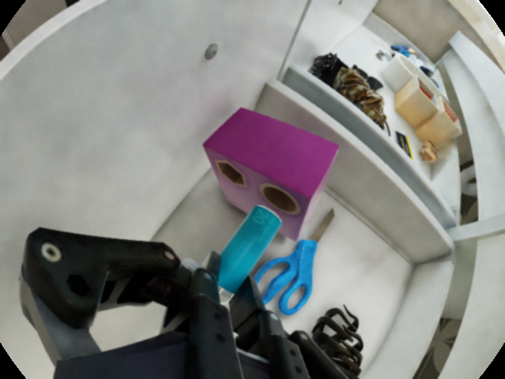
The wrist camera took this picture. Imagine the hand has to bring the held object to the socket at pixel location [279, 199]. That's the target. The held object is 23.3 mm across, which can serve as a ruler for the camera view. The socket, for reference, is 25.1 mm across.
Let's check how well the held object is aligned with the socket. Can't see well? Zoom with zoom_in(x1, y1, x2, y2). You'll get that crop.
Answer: zoom_in(130, 150, 300, 320)
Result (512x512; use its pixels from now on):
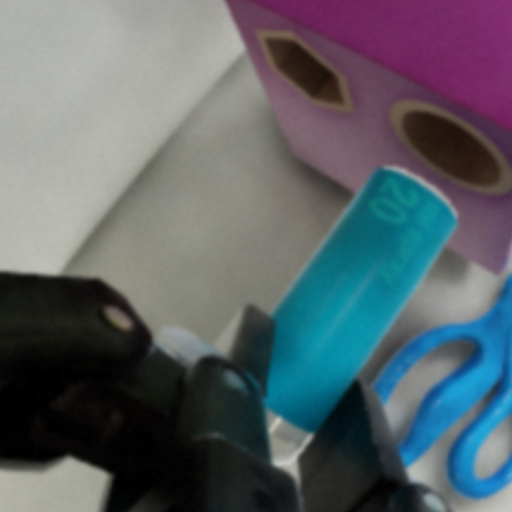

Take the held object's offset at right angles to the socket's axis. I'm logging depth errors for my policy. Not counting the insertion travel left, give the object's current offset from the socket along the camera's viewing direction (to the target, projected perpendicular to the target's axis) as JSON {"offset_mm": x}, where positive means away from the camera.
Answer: {"offset_mm": 15.7}

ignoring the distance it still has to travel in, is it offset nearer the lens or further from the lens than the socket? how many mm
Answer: further from the lens, 15.7 mm

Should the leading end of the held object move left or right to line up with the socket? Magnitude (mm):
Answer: right, 0.4 mm

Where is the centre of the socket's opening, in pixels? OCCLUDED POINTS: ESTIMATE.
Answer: (450, 150)

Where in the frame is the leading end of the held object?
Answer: (419, 192)

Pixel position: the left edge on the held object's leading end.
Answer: (380, 166)

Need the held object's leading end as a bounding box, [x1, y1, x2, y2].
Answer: [380, 162, 459, 219]

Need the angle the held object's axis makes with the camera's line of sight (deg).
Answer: 72°

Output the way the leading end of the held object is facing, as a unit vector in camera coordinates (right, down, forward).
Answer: [0.56, -0.75, 0.35]

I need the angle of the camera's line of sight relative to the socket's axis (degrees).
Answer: 67°

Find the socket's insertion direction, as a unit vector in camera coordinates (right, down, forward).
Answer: [0.56, -0.74, 0.36]

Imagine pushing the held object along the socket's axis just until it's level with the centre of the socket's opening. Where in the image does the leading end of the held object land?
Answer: (434, 170)

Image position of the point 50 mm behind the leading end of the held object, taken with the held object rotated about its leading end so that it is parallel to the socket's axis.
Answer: (294, 369)

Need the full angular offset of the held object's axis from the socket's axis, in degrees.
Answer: 1°
